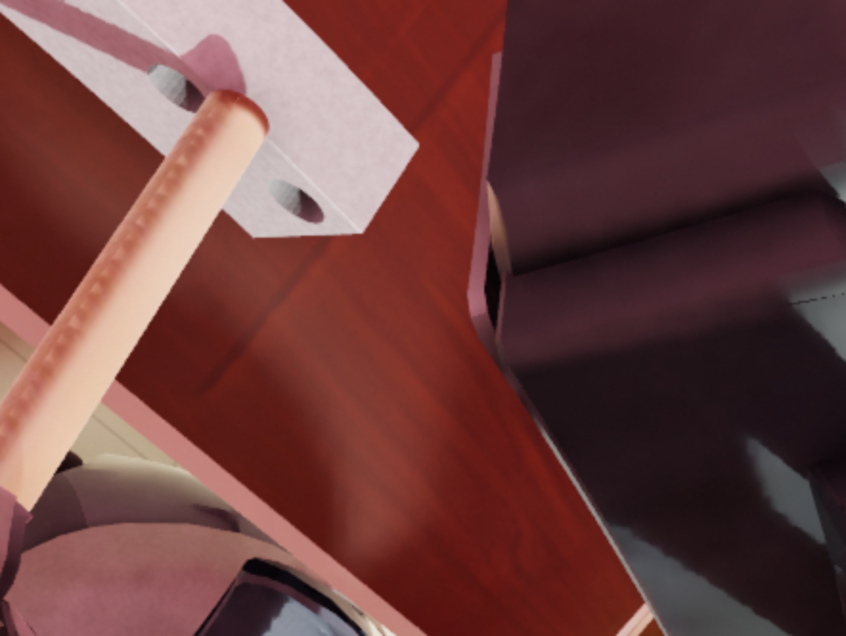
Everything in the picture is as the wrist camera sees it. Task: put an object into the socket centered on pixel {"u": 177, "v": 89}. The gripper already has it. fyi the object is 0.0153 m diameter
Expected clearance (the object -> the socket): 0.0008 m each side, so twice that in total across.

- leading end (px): [237, 114]
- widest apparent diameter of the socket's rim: 72 px
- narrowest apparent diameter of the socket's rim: 28 px
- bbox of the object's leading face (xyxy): [206, 89, 269, 139]
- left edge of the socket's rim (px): [148, 67]
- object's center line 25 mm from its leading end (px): [182, 198]
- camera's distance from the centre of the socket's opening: 22.4 cm
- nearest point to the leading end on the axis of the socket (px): [170, 97]
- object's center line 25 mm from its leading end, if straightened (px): [172, 201]
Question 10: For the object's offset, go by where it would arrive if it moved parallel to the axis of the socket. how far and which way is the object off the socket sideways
14.3 mm right
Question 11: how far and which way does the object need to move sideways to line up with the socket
14.3 mm left
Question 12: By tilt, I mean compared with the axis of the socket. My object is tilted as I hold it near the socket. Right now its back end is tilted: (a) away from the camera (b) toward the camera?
b
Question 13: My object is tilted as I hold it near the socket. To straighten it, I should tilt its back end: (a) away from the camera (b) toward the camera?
a
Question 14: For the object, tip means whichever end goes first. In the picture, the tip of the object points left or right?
left
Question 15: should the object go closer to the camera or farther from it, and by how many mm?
farther from the camera, 15.2 mm
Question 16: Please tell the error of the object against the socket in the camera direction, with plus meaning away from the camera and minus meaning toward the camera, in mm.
-15.2 mm
